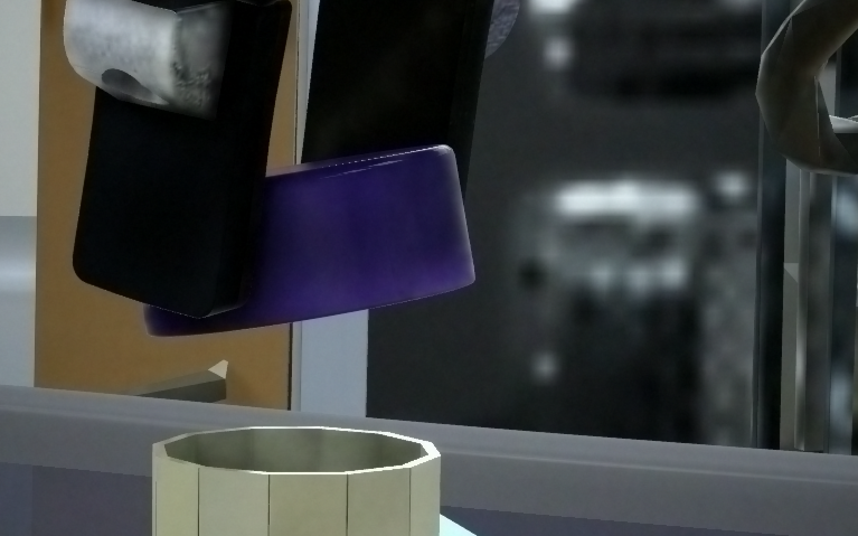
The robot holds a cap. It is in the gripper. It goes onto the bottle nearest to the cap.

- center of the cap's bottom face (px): x=312, y=309
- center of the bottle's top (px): x=295, y=448
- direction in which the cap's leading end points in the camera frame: [0.17, 0.98, 0.06]
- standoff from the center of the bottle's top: 17.7 mm
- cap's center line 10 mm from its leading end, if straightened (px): x=314, y=229
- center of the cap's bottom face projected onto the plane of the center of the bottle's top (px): x=310, y=450
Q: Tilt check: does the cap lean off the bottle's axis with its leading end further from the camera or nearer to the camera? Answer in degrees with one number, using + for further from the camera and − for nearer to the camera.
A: -4
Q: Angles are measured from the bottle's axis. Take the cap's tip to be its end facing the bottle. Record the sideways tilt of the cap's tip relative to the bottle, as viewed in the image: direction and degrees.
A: Right, 11°
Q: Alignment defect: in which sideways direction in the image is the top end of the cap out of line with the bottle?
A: Left
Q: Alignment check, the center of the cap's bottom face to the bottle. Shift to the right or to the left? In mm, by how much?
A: 1.9 mm left
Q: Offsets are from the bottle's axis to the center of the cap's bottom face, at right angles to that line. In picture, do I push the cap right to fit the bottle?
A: No
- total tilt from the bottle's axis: 11°
